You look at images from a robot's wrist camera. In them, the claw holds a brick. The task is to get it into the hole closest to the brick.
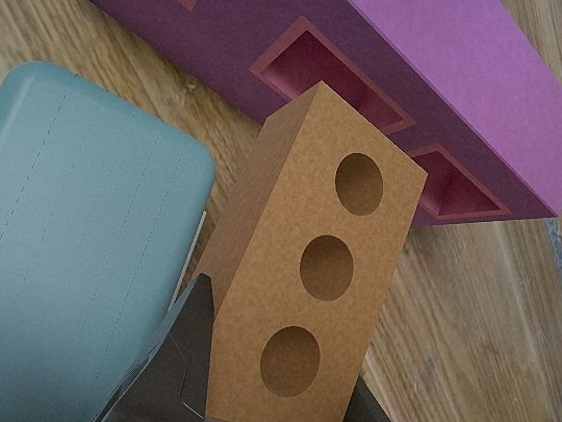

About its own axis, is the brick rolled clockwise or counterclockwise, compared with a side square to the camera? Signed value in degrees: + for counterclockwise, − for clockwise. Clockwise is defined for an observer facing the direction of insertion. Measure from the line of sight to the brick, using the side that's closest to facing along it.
-31
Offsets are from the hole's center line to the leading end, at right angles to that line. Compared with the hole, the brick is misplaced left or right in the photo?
Right
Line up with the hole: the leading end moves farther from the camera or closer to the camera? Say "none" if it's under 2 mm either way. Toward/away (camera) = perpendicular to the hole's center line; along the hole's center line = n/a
Farther
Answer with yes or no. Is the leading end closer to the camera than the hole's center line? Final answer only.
Yes
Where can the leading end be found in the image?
[345, 144]
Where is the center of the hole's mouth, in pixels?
[329, 95]
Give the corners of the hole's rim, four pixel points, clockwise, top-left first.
[259, 73], [306, 29], [404, 119], [345, 142]
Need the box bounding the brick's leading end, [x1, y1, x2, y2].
[267, 79, 429, 188]
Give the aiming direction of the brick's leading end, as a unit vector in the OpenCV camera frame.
[0.39, -0.90, 0.21]
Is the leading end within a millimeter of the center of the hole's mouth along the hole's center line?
No
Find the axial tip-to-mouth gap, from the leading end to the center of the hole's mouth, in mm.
26
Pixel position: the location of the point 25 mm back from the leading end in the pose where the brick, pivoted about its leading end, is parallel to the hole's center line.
[321, 204]
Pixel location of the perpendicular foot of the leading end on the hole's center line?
[307, 149]
